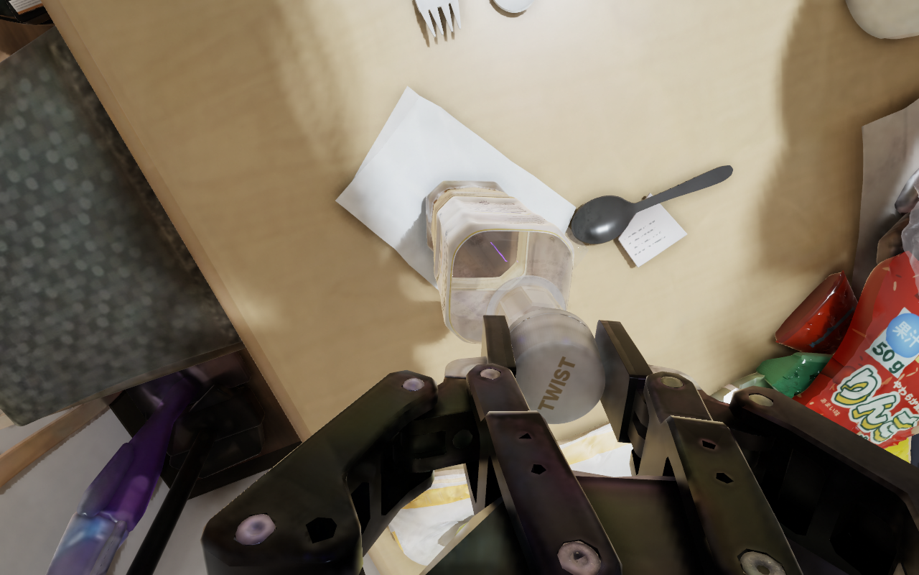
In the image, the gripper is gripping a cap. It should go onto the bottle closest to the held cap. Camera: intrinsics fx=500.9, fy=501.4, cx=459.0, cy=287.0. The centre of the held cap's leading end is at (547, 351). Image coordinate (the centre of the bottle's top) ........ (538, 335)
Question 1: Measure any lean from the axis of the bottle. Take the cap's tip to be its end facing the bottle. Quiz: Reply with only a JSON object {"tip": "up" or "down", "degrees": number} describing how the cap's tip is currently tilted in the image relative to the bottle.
{"tip": "up", "degrees": 2}
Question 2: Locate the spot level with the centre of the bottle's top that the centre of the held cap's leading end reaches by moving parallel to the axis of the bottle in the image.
(538, 336)
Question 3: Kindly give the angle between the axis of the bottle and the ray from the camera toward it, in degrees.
29°
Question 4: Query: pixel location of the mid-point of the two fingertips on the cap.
(547, 343)
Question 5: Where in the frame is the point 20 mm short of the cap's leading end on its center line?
(556, 383)
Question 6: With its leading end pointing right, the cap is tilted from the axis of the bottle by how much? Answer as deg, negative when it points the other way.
8
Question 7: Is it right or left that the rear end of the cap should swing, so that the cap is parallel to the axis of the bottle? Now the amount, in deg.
Right, 8°
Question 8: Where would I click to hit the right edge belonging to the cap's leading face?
(594, 351)
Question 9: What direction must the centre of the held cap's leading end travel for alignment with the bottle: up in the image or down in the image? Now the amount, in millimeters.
0 mm
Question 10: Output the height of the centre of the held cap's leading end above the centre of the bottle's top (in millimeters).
12 mm
